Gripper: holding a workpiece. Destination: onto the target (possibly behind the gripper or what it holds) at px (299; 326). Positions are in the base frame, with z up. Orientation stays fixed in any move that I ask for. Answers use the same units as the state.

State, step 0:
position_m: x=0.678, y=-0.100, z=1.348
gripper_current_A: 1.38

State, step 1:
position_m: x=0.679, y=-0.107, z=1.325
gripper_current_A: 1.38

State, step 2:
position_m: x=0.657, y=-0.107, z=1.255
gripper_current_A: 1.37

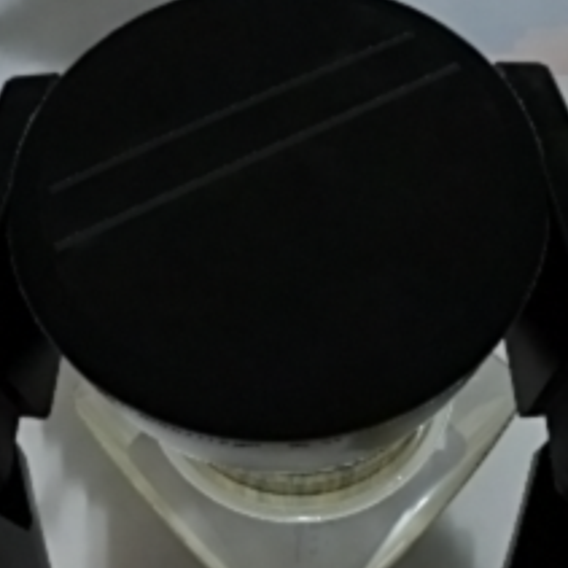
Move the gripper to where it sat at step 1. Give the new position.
x=0.679, y=-0.107, z=1.325
